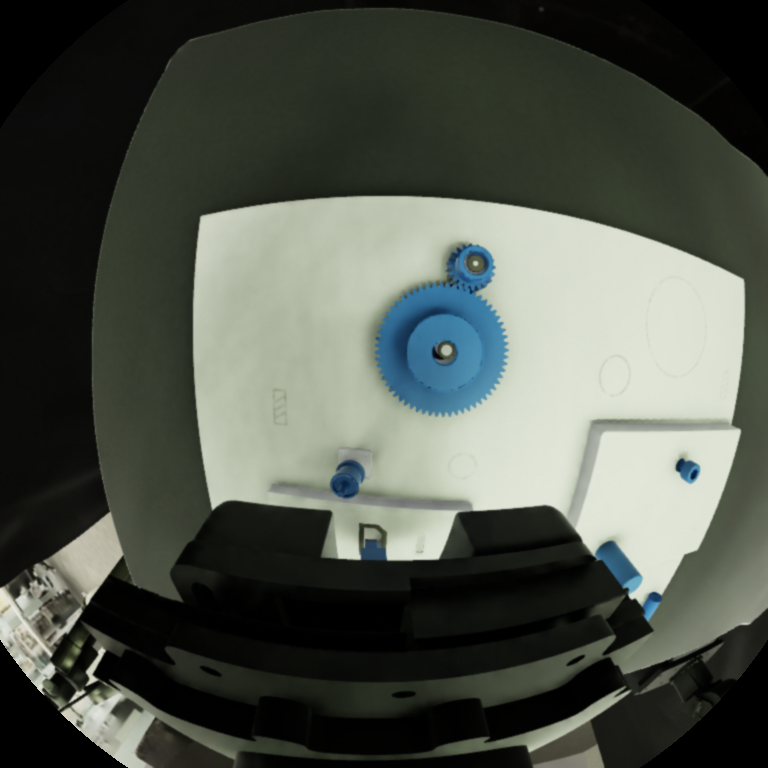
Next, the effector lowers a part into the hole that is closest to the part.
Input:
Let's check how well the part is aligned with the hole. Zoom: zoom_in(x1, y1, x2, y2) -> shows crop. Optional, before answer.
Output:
zoom_in(320, 490, 420, 590)
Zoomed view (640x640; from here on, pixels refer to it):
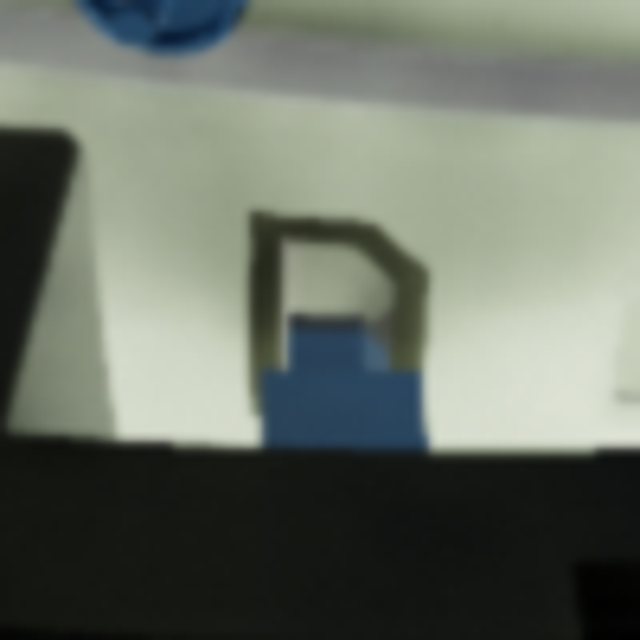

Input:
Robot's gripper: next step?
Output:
Swing the part's back end 8° left and 3° to the far side, pivoting on its leading end. Move the part 1.1 mm left and 3.4 mm to the far side. Then push it straight in.

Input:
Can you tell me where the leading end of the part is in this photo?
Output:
x=336, y=392

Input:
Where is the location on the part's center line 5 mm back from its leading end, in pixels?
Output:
x=336, y=429

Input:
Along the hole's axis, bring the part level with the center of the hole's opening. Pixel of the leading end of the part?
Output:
x=354, y=300
